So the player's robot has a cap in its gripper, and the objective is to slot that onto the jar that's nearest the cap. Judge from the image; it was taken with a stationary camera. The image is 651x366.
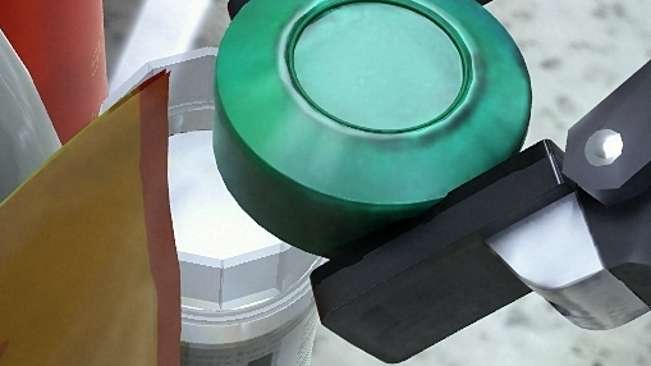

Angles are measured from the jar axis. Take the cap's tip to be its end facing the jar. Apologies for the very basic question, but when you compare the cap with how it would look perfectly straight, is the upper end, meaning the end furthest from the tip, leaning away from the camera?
Yes
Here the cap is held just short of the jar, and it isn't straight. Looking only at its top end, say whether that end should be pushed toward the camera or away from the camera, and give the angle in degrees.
Toward the camera, 8°
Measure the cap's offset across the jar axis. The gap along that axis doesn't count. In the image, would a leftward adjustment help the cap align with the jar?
Yes
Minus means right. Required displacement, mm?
20.1 mm
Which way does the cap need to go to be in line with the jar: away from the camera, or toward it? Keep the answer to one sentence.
It needs to go away from the camera.
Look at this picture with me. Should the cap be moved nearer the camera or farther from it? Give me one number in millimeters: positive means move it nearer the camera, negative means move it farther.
-2.3 mm
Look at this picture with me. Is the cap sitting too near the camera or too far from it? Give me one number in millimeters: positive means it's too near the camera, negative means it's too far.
+2.3 mm
